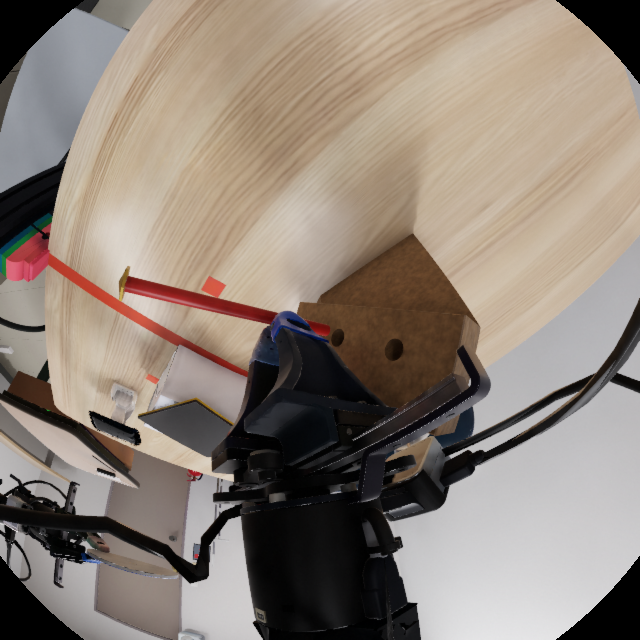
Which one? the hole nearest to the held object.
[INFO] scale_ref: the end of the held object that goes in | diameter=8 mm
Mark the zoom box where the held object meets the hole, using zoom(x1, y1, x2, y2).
zoom(270, 290, 370, 390)
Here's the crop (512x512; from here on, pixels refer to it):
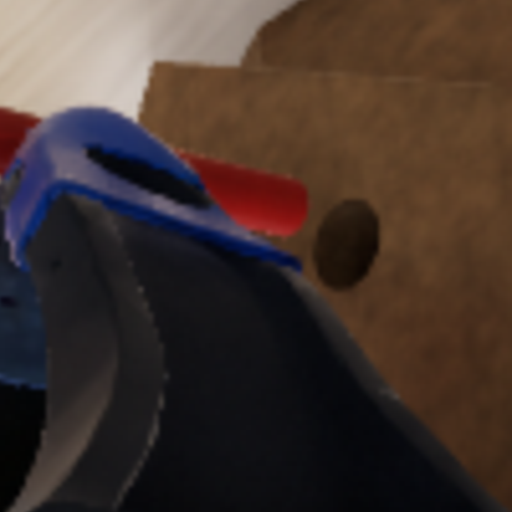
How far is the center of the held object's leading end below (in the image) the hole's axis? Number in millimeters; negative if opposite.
-2.6
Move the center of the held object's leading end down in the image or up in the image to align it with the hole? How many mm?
down, 2.6 mm
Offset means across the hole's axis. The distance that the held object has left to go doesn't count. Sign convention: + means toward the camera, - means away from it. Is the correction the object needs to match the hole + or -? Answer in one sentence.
The correction is +.
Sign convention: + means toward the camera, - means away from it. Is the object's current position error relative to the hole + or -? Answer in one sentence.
The error is -.
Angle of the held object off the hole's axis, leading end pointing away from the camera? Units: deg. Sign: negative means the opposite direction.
1
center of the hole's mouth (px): [346, 244]
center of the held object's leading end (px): [300, 209]
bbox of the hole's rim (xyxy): [313, 198, 380, 290]
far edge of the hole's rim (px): [316, 234]
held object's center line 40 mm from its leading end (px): [49, 152]
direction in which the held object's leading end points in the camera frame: [0.76, 0.19, 0.62]
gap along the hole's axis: 7.7 mm
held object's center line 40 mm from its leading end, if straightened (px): [53, 129]
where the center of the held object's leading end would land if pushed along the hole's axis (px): [341, 222]
